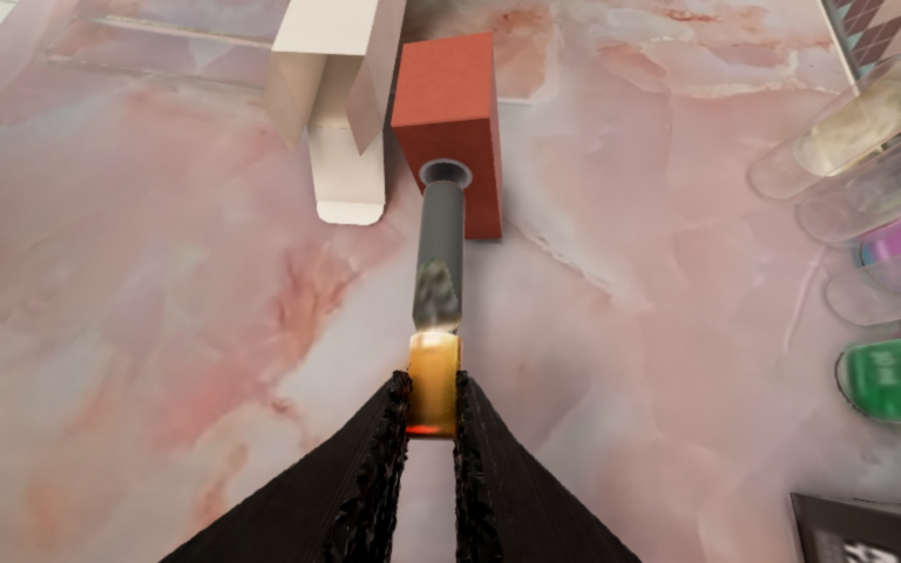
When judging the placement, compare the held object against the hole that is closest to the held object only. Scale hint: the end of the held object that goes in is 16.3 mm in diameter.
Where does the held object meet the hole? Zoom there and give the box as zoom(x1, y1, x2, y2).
zoom(340, 120, 570, 350)
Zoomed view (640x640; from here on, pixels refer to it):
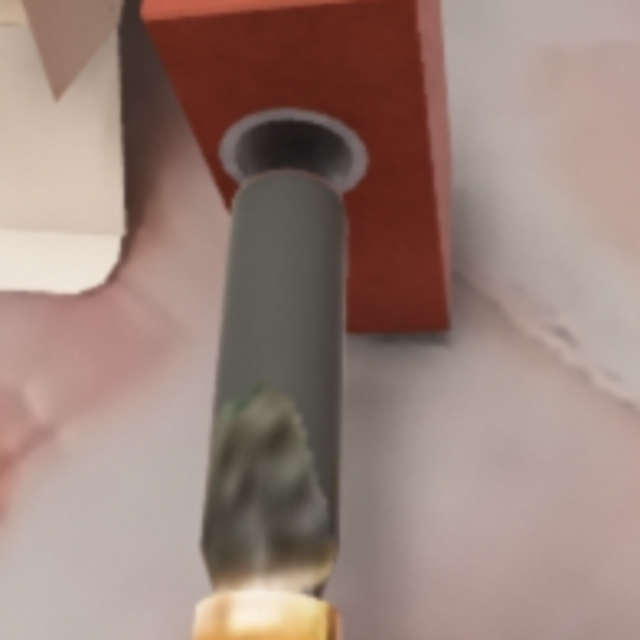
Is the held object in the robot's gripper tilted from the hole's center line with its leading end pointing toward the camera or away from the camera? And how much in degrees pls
Away, 7 deg
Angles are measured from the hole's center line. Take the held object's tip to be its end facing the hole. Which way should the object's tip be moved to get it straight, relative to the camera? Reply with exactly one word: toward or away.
toward
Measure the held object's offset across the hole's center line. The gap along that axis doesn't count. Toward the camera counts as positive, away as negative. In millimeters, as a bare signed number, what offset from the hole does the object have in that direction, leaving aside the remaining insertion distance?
3.6
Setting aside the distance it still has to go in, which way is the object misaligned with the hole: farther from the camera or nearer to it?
Nearer
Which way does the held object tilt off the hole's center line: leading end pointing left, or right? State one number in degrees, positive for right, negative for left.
-1
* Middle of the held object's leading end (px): (289, 208)
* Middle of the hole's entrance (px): (293, 159)
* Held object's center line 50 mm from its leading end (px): (269, 539)
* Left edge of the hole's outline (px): (233, 153)
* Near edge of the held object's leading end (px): (292, 167)
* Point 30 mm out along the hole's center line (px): (278, 340)
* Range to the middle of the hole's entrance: 15.0 cm
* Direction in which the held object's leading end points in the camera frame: [0.04, -0.89, 0.46]
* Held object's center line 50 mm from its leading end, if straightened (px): (260, 554)
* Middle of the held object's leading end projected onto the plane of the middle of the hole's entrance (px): (294, 143)
